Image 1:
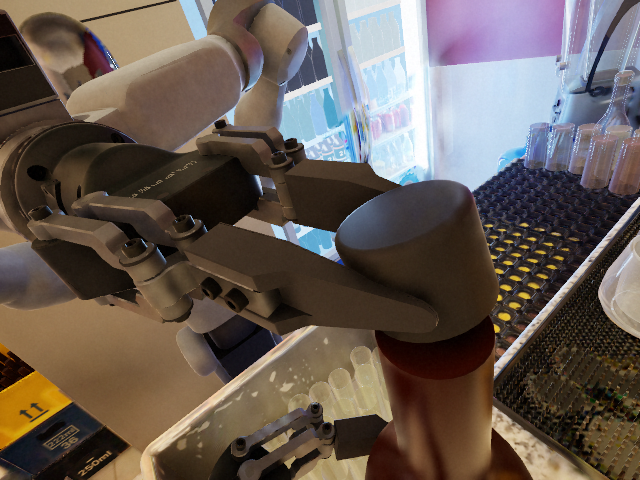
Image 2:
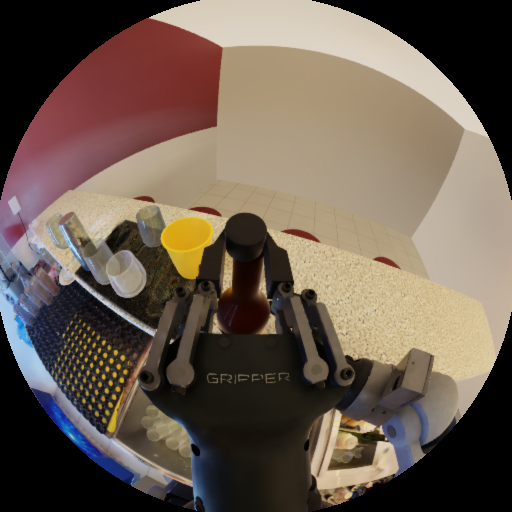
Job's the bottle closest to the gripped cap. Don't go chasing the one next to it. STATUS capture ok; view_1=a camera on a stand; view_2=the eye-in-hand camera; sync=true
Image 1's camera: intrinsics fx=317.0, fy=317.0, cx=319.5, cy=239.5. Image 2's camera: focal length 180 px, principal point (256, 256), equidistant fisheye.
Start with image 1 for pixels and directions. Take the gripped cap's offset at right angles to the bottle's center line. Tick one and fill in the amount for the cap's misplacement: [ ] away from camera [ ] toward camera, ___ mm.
Away from camera, 5 mm
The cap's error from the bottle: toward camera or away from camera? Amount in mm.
Away from camera, 5 mm.
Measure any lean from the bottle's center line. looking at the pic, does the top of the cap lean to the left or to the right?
left
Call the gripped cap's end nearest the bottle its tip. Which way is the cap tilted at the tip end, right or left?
Right
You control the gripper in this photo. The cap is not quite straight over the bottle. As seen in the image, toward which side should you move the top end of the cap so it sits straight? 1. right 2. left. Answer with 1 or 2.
1
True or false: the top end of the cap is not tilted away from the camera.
False
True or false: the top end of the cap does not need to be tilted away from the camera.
True
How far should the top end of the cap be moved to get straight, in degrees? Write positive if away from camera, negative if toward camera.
-6°
